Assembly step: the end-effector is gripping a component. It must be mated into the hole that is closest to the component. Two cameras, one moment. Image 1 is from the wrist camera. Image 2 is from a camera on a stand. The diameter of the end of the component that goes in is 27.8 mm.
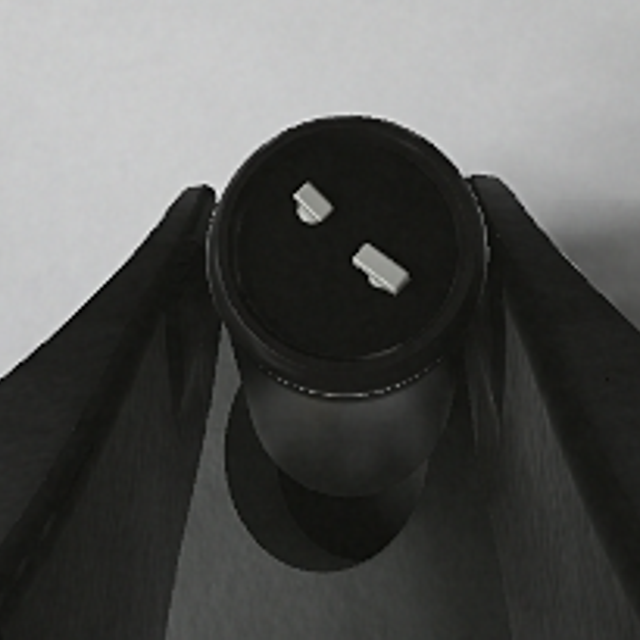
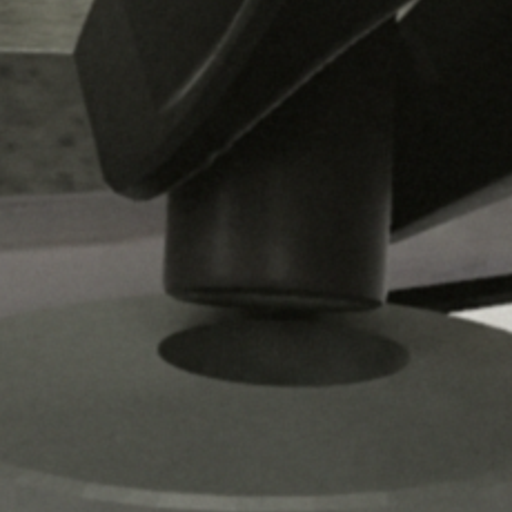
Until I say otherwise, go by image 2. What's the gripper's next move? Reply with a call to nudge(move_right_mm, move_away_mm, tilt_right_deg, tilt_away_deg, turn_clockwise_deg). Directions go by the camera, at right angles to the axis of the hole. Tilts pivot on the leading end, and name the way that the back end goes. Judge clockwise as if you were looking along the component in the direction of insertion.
nudge(1.6, -7.9, 0, -16, 0)
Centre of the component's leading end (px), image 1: (350, 379)
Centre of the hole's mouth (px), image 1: (324, 440)
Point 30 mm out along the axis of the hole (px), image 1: (262, 424)
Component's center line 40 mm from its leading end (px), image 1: (347, 250)
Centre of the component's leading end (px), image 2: (278, 304)
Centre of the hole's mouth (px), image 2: (289, 347)
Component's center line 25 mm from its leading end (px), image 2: (287, 114)
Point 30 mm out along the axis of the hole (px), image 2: (302, 77)
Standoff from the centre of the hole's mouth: 0.0034 m
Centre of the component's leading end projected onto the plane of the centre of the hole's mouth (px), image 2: (276, 330)
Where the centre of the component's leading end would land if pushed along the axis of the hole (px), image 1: (355, 382)
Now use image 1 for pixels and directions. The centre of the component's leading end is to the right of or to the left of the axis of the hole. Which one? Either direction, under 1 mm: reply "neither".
Right
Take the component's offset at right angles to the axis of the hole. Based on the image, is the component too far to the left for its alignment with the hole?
No
